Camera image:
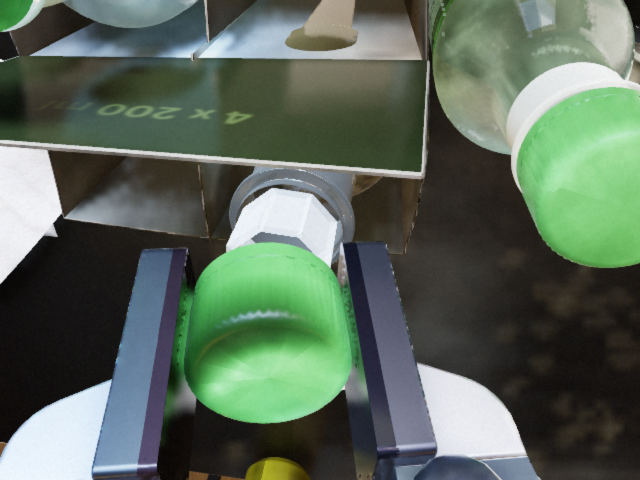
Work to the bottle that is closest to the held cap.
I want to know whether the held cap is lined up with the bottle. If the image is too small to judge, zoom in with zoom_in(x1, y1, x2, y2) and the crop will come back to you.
zoom_in(170, 170, 430, 430)
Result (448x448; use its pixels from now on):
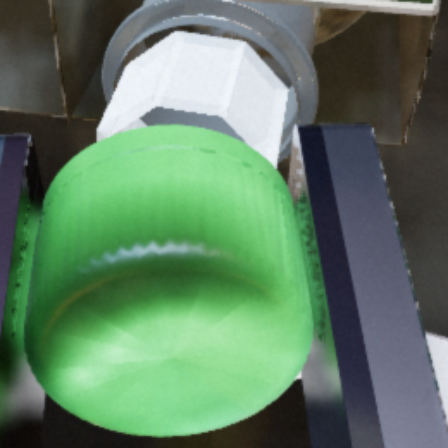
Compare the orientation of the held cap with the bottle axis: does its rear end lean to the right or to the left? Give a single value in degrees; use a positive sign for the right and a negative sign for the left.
+12
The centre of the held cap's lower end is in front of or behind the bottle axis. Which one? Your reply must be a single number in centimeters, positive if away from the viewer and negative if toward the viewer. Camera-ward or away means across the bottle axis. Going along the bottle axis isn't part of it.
+0.16
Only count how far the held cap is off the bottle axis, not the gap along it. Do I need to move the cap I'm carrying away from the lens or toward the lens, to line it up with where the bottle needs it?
I need to move it toward the lens.
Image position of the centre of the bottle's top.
(184, 173)
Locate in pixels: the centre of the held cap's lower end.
(169, 224)
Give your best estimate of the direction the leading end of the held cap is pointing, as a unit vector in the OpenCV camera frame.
[-0.09, -0.58, 0.81]
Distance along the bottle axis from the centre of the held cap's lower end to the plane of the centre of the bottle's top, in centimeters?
0.65 cm
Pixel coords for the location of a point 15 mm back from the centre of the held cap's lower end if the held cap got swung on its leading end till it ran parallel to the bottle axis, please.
(133, 339)
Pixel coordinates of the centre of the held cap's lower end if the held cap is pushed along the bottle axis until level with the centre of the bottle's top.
(181, 184)
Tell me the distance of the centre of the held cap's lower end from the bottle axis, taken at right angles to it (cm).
0.16 cm
